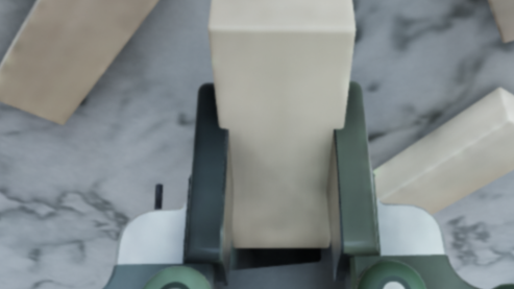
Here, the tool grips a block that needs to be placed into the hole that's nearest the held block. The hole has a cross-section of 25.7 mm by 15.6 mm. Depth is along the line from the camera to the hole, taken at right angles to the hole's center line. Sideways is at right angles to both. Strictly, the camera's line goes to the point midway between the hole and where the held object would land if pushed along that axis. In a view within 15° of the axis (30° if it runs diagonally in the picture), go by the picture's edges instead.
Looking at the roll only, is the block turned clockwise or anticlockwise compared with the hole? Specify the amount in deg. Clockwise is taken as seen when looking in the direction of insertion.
1° anticlockwise

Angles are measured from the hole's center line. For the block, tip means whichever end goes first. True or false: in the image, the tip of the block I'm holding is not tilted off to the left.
False

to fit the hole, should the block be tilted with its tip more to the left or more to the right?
right

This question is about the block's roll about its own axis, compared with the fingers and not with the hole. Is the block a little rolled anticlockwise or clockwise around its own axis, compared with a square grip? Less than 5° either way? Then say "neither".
neither
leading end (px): (281, 223)
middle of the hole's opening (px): (274, 239)
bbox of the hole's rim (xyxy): [226, 208, 321, 270]
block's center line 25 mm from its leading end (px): (281, 168)
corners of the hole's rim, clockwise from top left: (231, 218), (319, 208), (321, 261), (226, 270)
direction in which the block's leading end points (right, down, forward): [-0.02, 0.70, 0.72]
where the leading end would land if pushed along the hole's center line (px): (287, 235)
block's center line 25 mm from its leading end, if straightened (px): (255, 172)
